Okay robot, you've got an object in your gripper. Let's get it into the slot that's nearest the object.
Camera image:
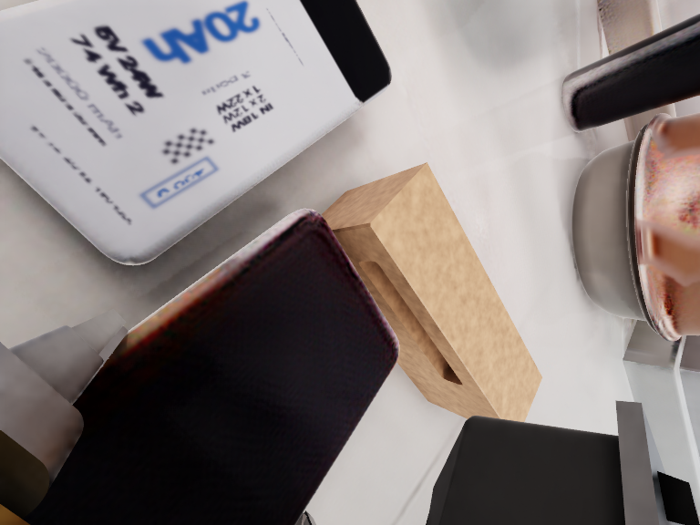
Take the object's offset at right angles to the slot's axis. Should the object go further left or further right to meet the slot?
right
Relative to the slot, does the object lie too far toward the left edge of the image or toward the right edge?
It lies too far toward the left edge.
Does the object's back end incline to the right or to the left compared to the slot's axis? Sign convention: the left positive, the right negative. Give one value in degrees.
0
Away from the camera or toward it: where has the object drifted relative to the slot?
Toward it
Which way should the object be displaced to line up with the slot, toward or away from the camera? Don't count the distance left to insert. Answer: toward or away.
away
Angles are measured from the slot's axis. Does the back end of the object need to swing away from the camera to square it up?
Yes
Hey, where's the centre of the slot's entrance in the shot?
x=414, y=328
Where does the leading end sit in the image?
x=357, y=281
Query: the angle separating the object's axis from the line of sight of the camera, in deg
56
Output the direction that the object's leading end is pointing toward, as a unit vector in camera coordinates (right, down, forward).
[0.57, -0.58, 0.58]
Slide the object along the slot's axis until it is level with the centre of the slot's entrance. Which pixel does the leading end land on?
x=365, y=272
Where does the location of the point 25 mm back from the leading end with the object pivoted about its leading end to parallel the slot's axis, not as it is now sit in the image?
x=318, y=326
